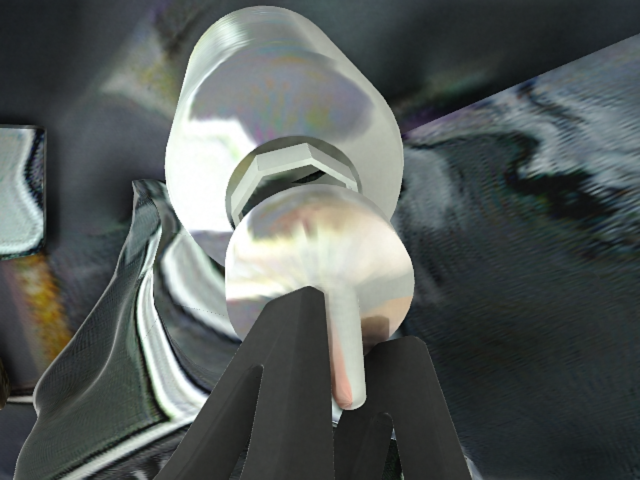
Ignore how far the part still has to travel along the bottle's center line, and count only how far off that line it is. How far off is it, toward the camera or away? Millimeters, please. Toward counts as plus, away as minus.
-2.8 mm
